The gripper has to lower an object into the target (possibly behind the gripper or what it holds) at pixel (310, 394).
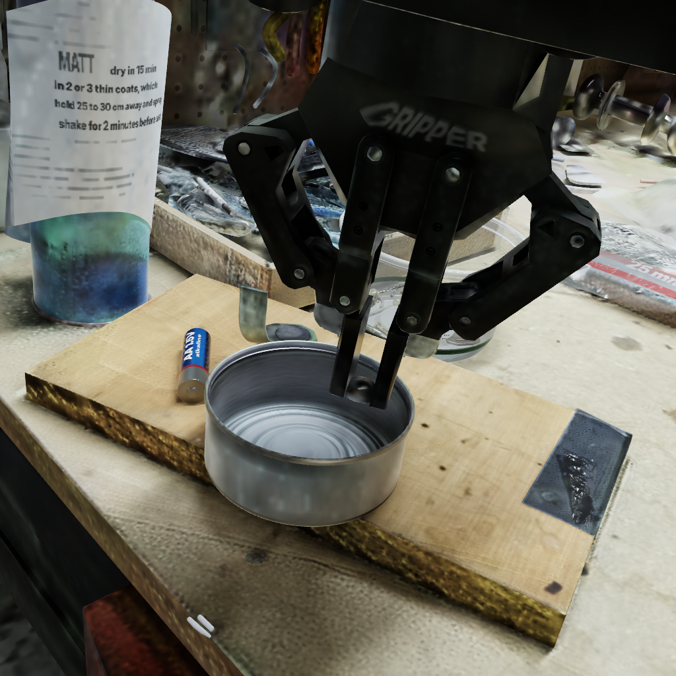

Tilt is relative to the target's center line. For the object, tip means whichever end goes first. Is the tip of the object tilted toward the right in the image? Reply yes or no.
no
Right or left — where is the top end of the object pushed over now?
It is pushed over to the right.
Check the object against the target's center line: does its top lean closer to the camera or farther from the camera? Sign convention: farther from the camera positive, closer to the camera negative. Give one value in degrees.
-2.6
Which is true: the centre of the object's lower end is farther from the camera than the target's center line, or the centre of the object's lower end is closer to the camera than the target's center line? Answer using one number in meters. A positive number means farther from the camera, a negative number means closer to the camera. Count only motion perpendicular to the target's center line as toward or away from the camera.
-0.0025
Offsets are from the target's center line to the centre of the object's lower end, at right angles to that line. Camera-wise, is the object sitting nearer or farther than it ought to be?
nearer
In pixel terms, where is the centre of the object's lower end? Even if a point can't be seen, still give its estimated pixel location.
(359, 392)
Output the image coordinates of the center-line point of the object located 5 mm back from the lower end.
(362, 382)
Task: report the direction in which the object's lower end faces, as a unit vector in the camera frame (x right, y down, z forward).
[-0.19, 0.83, 0.52]
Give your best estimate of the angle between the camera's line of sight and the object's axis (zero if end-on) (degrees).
55.3
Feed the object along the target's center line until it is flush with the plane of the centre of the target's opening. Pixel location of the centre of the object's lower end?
(357, 404)
